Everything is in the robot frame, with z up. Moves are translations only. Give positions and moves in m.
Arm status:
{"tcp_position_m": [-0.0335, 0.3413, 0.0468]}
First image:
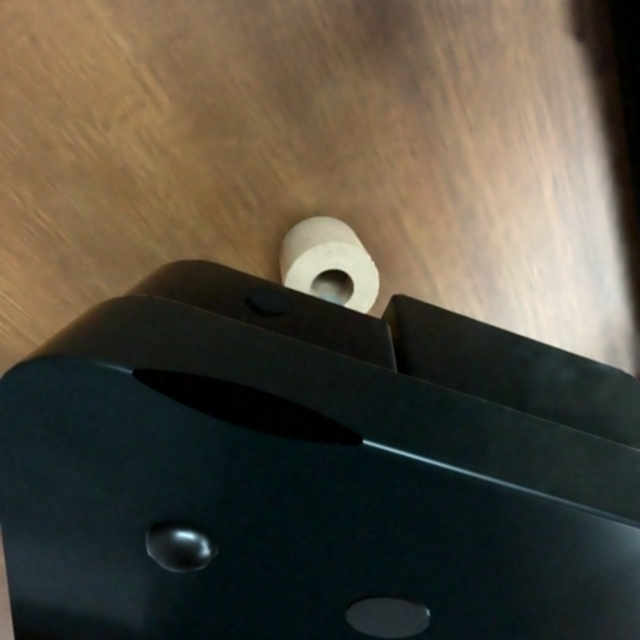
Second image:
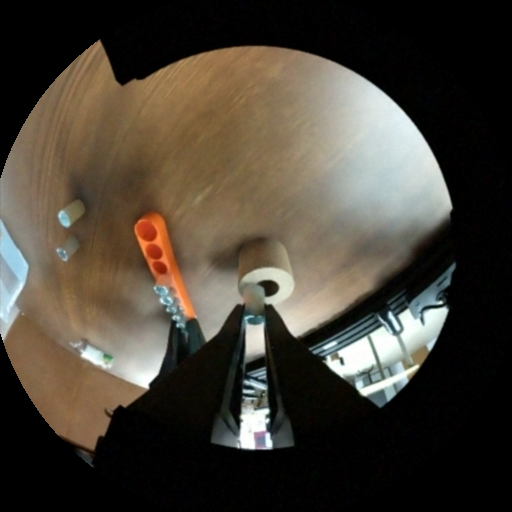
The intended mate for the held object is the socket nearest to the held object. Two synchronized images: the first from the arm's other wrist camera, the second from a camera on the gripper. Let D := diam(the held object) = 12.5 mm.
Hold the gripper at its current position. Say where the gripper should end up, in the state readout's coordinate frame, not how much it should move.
[-0.0335, 0.3413, 0.0468]
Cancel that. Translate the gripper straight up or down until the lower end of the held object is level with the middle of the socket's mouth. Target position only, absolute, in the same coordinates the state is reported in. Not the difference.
[-0.0335, 0.3413, 0.0459]
